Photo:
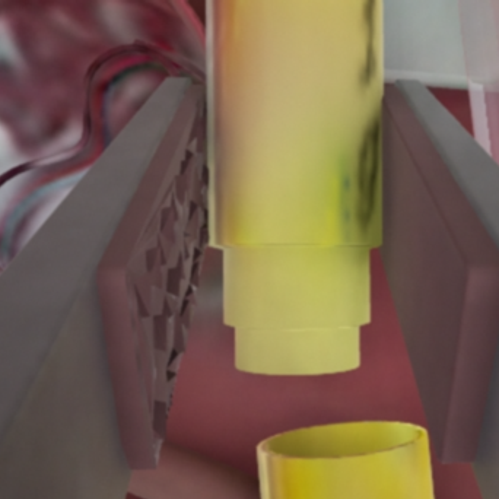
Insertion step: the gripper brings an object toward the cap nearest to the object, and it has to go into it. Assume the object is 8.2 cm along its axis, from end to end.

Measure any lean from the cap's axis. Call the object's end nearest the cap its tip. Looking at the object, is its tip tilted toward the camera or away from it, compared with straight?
away
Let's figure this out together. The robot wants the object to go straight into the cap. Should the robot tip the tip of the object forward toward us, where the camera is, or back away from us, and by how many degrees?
Forward toward us, 3 degrees.
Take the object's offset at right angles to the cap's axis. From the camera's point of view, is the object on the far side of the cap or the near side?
The near side
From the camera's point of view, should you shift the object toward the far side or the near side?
The far side
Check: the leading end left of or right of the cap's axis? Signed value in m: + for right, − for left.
-0.0052
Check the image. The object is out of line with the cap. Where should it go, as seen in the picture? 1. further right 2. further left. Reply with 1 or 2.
1
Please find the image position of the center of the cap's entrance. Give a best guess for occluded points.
(342, 438)
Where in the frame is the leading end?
(297, 364)
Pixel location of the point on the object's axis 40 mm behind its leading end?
(295, 74)
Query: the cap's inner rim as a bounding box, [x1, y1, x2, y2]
[268, 423, 416, 457]
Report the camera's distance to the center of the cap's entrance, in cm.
9.6 cm
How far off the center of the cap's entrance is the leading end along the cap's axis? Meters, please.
0.0112 m
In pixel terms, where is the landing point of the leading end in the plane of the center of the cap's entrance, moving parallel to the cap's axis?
(305, 446)
